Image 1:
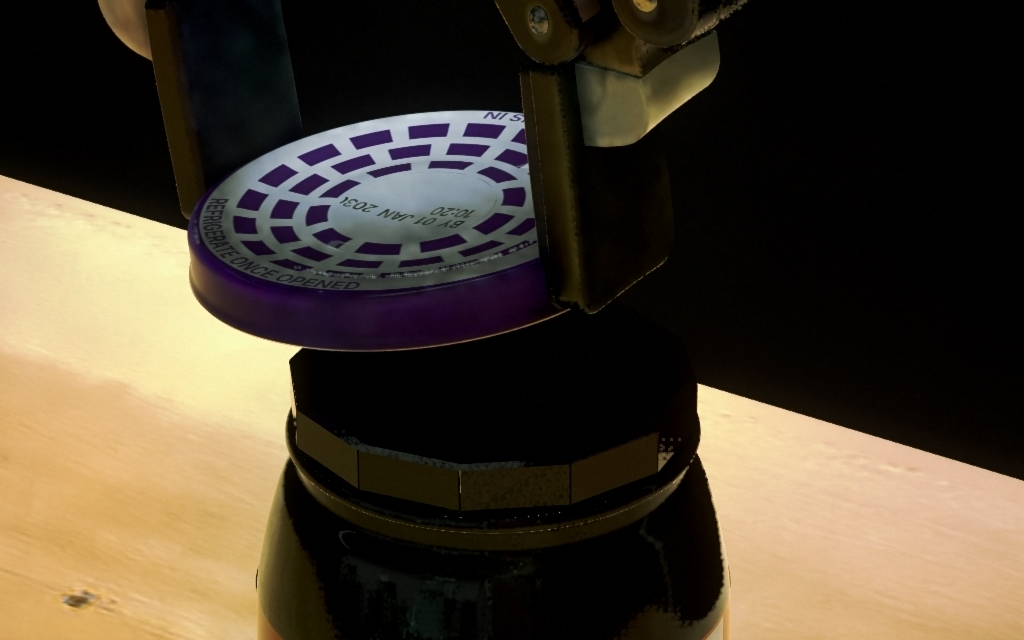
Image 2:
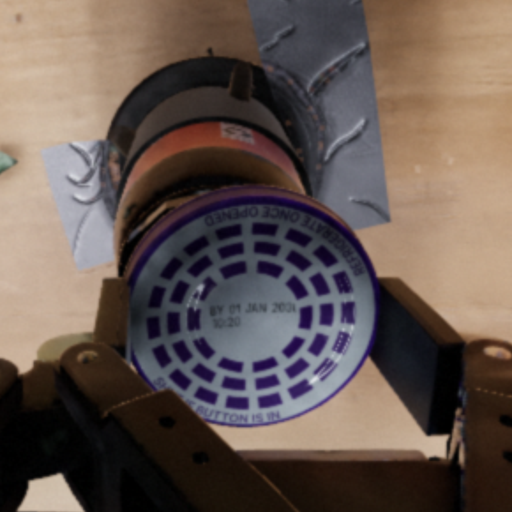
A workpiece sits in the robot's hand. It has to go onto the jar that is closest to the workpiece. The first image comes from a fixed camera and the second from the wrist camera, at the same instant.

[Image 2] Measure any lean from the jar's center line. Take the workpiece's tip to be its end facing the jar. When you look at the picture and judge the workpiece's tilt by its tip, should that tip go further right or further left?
The tip should go further right.
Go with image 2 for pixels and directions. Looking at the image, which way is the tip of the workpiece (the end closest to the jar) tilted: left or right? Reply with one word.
left
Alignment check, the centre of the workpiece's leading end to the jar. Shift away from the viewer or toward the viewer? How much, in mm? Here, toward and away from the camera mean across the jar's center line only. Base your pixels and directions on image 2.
6 mm away
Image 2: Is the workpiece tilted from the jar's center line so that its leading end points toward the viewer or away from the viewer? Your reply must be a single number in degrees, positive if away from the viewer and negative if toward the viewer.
2
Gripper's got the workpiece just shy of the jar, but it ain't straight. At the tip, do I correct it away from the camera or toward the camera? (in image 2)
Toward
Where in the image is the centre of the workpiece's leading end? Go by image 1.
(420, 250)
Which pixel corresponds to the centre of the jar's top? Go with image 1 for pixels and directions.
(492, 372)
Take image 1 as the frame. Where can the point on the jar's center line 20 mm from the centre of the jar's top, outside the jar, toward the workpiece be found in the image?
(491, 249)
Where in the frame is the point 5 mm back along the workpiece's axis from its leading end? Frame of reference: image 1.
(416, 218)
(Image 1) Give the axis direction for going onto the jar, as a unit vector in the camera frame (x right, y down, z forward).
[0.01, 0.89, 0.45]
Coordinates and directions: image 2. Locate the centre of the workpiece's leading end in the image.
(245, 305)
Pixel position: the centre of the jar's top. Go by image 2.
(214, 291)
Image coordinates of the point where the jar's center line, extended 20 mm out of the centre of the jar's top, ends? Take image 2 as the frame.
(216, 326)
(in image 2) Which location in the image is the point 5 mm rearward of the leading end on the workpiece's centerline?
(248, 314)
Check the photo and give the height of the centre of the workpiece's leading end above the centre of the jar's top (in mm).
20
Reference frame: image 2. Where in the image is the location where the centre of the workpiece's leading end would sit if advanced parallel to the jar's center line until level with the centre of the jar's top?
(240, 271)
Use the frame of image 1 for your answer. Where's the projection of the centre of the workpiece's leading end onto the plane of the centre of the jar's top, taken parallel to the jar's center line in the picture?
(423, 375)
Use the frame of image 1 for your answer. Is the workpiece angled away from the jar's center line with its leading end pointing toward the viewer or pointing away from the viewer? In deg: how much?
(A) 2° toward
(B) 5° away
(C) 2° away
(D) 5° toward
A
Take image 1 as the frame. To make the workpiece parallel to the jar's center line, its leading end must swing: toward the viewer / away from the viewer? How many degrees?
2° away
